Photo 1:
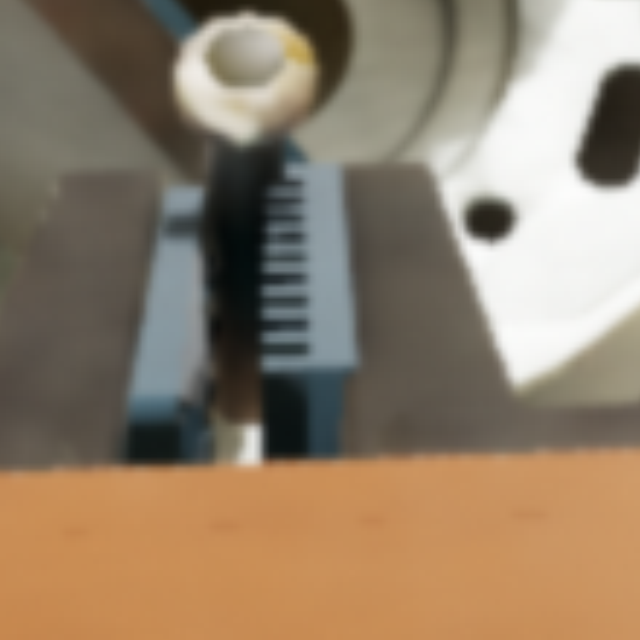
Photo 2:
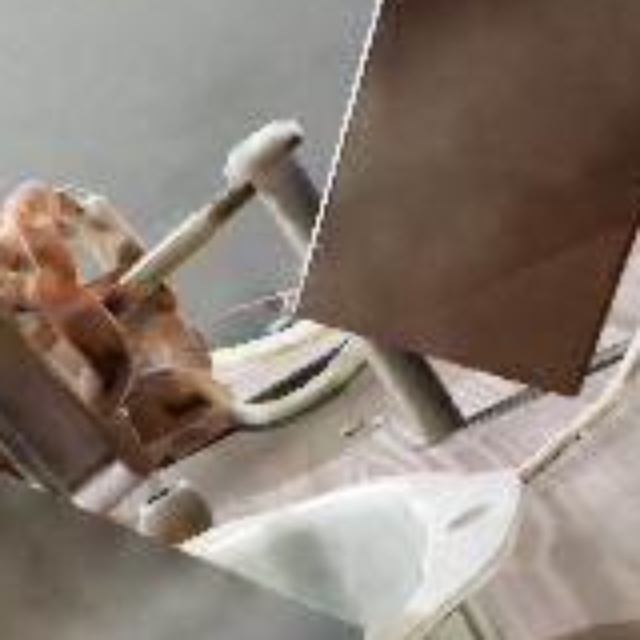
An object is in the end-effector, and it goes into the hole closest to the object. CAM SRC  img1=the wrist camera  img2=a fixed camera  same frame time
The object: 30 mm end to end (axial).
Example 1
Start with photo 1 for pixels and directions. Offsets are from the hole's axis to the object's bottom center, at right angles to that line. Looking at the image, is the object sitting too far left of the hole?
No

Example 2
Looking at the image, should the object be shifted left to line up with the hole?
Yes

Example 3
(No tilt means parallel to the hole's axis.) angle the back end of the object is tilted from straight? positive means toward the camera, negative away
-3°

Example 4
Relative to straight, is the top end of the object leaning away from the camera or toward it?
It leans 3 degrees away from the camera.

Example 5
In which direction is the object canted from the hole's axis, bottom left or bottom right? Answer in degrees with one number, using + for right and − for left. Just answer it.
0
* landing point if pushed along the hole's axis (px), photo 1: [249, 463]
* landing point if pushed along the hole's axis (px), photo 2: [485, 500]
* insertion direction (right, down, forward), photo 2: [0.52, 0.83, 0.21]
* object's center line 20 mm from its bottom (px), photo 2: [320, 240]
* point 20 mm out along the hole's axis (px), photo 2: [354, 318]
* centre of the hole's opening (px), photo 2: [470, 517]
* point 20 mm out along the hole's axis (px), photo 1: [197, 250]
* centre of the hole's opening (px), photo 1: [204, 442]
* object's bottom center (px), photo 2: [447, 434]

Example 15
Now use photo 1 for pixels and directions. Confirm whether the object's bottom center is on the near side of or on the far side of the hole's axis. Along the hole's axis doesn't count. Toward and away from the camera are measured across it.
near side
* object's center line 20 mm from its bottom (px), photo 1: [246, 182]
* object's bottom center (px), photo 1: [248, 401]

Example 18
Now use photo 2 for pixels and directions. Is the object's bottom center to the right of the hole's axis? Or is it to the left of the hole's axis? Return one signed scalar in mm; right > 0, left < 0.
2

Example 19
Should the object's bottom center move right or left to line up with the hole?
left
